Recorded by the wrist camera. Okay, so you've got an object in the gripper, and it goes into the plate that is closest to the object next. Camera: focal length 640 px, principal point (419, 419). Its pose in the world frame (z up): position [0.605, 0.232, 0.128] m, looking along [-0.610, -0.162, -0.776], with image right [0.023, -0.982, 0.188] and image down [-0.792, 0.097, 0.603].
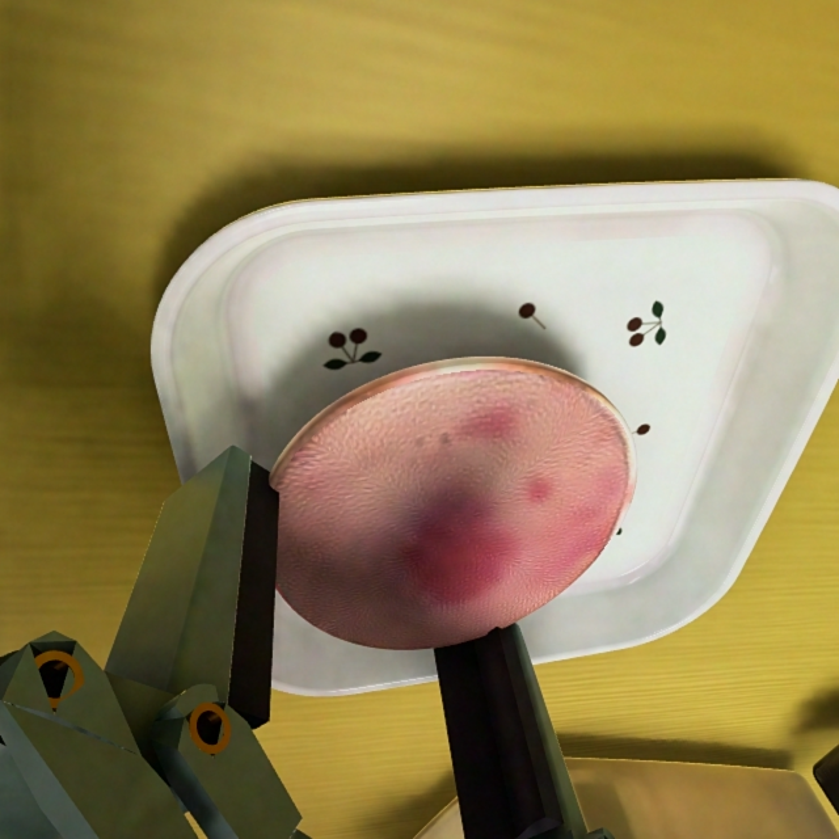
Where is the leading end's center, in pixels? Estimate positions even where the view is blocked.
(452, 519)

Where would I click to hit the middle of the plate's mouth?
(519, 501)

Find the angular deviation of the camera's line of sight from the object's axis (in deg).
47°

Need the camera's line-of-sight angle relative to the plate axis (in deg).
49°

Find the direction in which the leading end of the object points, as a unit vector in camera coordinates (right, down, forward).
[-0.21, -0.58, 0.79]

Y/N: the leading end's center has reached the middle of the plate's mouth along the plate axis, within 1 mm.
No

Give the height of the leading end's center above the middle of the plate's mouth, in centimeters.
0.71 cm

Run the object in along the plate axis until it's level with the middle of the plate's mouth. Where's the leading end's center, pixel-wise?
(445, 497)

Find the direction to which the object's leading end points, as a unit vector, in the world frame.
[-0.03, 0.02, -1.00]

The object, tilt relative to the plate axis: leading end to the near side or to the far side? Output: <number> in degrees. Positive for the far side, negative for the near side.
1

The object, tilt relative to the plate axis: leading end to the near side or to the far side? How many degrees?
Far side, 1°

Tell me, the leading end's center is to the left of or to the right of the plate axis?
Left

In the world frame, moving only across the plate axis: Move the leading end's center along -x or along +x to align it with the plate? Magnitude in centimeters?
-x, 0.44 cm

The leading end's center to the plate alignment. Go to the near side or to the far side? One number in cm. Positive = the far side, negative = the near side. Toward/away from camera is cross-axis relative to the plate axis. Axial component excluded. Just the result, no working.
1.04

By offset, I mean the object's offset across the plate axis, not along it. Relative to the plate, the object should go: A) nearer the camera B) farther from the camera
B

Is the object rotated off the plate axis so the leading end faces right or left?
Left

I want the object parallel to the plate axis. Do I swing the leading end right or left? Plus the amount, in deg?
Right, 2°

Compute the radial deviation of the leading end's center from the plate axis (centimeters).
1.94 cm
